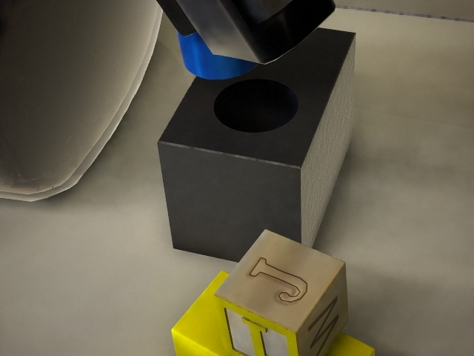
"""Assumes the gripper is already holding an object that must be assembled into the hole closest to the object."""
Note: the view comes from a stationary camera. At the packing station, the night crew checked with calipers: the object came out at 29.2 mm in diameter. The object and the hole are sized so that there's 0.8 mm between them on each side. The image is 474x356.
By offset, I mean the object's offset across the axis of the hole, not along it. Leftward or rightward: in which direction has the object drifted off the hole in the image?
Leftward

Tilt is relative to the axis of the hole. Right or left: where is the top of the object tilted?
left

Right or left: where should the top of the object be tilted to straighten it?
right

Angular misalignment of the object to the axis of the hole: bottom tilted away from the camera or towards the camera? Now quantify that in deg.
1° towards

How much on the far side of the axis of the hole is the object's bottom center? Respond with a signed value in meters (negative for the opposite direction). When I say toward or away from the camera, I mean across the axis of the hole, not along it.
+0.0027

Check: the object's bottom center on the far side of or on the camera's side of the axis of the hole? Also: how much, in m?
0.0027 m to the far side
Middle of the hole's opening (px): (255, 104)
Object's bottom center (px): (224, 54)
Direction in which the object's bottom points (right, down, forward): [0.14, 0.72, 0.68]
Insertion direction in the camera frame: [0.05, 0.72, 0.69]
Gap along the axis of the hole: 0.0212 m
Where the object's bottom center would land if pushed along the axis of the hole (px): (228, 102)
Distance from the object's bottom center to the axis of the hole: 0.0104 m
